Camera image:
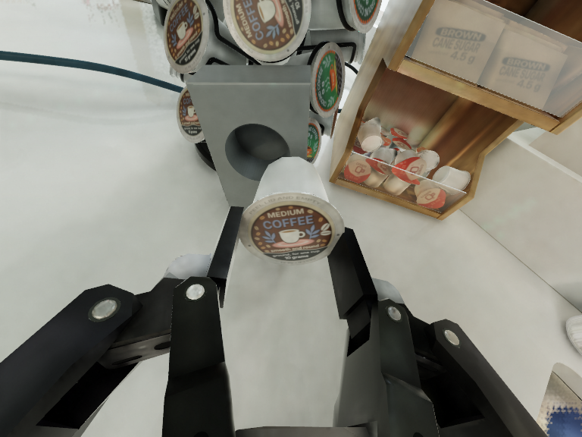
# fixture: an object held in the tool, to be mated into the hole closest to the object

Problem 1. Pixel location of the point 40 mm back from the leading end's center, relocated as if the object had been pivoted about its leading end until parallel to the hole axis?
[287, 233]

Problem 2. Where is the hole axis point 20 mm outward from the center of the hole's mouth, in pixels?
[253, 174]

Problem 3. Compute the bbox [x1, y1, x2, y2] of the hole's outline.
[224, 123, 290, 181]

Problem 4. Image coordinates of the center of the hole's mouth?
[258, 155]

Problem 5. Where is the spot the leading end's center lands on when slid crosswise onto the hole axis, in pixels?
[253, 173]

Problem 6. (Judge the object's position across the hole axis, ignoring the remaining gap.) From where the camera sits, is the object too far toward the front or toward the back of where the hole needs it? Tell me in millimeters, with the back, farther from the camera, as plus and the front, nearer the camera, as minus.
+1 mm

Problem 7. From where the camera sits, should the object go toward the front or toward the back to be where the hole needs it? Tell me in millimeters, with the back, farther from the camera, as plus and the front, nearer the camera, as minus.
-1 mm

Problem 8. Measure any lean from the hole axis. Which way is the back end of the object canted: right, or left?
It's canted right.

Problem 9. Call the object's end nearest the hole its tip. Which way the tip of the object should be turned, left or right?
It should be turned to the right.

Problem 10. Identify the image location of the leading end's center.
[291, 182]

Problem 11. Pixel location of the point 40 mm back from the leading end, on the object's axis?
[291, 227]

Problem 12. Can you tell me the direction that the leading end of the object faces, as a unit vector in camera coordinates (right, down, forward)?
[0.00, -0.68, 0.73]

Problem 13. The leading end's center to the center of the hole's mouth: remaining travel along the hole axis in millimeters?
19 mm

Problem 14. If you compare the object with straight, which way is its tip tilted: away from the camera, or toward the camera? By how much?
Away from the camera, 8 degrees

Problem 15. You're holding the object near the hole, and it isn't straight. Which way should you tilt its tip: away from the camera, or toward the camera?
toward

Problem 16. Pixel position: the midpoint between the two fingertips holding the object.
[289, 228]

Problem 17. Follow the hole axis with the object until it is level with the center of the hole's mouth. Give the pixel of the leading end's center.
[292, 164]
